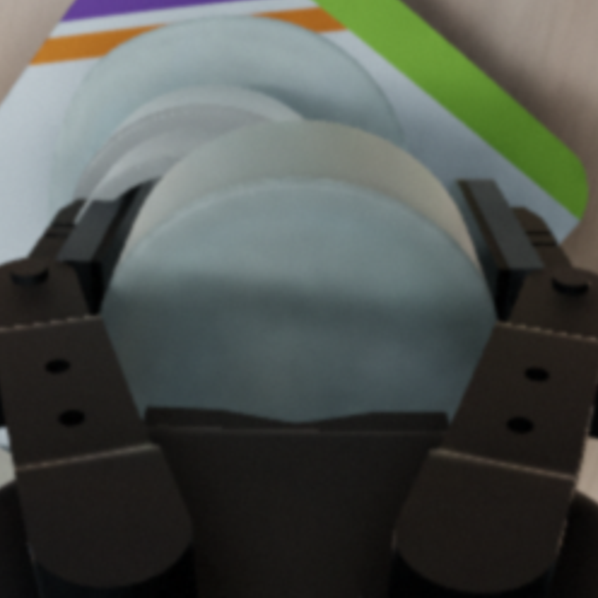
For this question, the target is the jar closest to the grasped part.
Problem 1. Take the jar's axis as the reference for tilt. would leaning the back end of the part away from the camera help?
no
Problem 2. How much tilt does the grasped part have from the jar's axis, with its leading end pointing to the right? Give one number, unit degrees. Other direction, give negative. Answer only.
-1
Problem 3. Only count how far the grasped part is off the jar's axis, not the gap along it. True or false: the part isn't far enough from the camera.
True
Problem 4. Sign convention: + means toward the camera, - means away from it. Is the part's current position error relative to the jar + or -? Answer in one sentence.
The error is +.
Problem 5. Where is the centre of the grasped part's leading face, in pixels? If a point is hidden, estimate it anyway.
(299, 286)
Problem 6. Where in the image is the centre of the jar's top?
(195, 288)
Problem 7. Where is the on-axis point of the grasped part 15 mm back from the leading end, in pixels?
(298, 338)
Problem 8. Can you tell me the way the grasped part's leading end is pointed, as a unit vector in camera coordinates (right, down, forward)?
[-0.01, -0.32, 0.95]
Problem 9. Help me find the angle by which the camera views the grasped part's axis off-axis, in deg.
28
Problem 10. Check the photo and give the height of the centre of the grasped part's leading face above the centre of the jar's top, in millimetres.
5
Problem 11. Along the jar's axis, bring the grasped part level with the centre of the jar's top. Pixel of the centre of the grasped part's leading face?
(299, 273)
